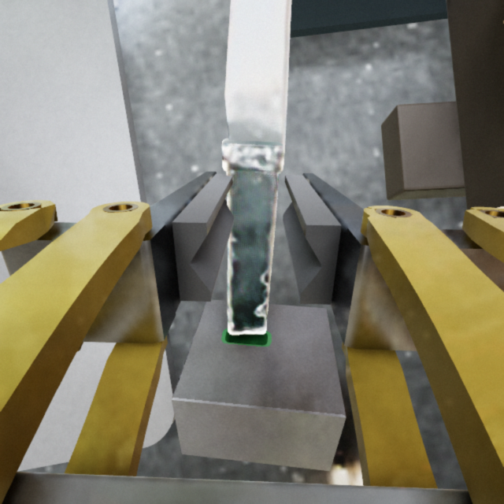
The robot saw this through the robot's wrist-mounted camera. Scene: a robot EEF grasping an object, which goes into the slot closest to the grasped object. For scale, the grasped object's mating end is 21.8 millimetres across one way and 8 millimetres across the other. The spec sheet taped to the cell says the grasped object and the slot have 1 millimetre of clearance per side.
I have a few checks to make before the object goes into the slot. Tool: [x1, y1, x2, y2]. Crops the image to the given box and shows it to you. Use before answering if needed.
[150, 200, 340, 390]
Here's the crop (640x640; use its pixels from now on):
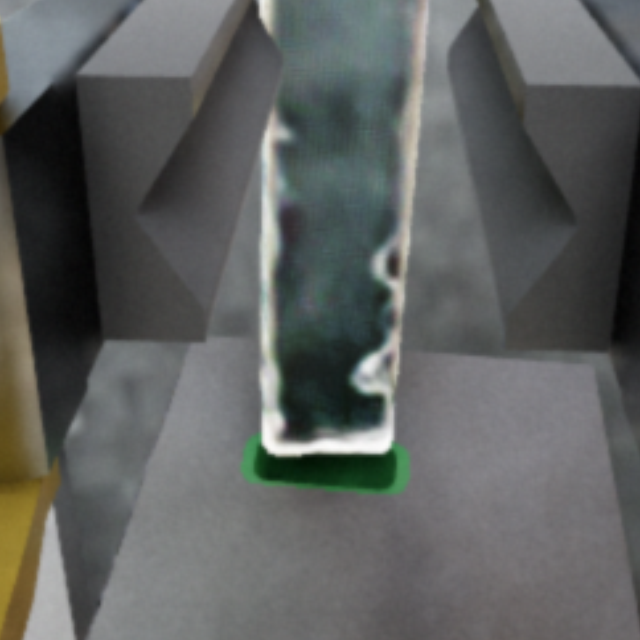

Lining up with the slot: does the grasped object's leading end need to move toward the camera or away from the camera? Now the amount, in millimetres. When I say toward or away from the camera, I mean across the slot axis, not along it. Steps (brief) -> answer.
Leading end at (327, 443), slot at (325, 462)
Gap along the axis ≈ 2.2 mm
Pushed straight in, it lands at (327, 453)
Its miss has a component of 9.0 px away from the camera
Scale that way ≈ 4.46 px/mm
Offset = 9.0 / 4.46 = 2.0 mm
=> toward, 2.0 mm

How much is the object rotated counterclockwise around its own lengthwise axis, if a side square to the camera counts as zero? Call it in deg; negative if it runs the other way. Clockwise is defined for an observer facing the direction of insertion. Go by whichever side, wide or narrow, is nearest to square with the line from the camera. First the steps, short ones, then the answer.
Across its leading end, its midline runs from (264, 444) to (389, 442)
Square to the camera, that would run from (264, 441) to (389, 445)
So it's rolled about 3° counterclockwise
=> 3

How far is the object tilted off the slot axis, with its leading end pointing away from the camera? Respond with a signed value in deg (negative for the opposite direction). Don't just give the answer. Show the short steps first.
Leading end at (327, 443)
50 mm back along its center line: (335, 185)
If it were straight, that would be at (330, 187)
The difference has a component of 2.3 px away from the camera
At about 3.59 px/mm, that's 2.3 / 3.59 = 0.6 mm
Its rear end leans asin(0.6 / 50) = 1° that way, so its leading end points toward the camera
=> -1

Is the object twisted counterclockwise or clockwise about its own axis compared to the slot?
counterclockwise

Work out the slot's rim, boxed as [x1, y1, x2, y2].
[254, 436, 396, 489]

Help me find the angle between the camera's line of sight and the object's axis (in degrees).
46°

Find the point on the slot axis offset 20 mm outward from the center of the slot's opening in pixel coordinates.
(326, 370)

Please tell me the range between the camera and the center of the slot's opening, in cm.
17.4 cm

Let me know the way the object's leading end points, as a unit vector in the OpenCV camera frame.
[-0.03, 0.87, 0.49]

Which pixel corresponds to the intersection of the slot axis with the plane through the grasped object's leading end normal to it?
(325, 452)
